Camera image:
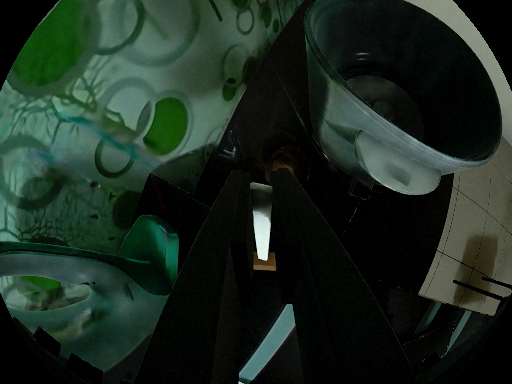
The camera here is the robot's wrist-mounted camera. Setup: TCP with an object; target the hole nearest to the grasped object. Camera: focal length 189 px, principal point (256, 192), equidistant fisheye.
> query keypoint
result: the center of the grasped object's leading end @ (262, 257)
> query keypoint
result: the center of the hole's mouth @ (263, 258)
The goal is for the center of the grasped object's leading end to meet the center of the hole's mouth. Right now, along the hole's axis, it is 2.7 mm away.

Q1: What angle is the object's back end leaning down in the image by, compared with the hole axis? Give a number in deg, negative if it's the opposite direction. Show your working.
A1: Leading end at (262, 257)
50 mm back along its center line: (262, 241)
If it were straight, that would be at (252, 241)
The difference has a component of 0.3 px up in the image
At about 1.61 px/mm, that's 0.3 / 1.61 = 0.2 mm
Its back end leans asin(0.2 / 50) = 0° that way
So: 0

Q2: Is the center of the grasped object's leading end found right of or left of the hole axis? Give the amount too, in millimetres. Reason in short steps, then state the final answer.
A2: Leading end at (262, 257), hole at (263, 258)
Gap along the axis ≈ 2.7 mm
Pushed straight in, it lands at (263, 258)
Its miss has a component of 0.4 px left
Scale that way ≈ 1.17 px/mm
Offset = 0.4 / 1.17 = 0.3 mm
So: 0.3 mm left

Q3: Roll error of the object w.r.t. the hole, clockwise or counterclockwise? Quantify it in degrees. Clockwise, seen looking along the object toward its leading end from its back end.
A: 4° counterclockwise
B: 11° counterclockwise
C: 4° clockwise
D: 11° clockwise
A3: D

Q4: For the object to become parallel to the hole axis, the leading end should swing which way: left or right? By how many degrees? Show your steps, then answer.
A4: Leading end at (262, 257)
50 mm back along its center line: (262, 241)
If it were straight, that would be at (252, 241)
The difference has a component of 10.2 px right
At about 1.68 px/mm, that's 10.2 / 1.68 = 6.1 mm
Its back end leans asin(6.1 / 50) = 7° that way, so its leading end points left
So: 7° right

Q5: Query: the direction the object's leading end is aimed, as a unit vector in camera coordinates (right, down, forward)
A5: [0.04, 0.52, 0.85]
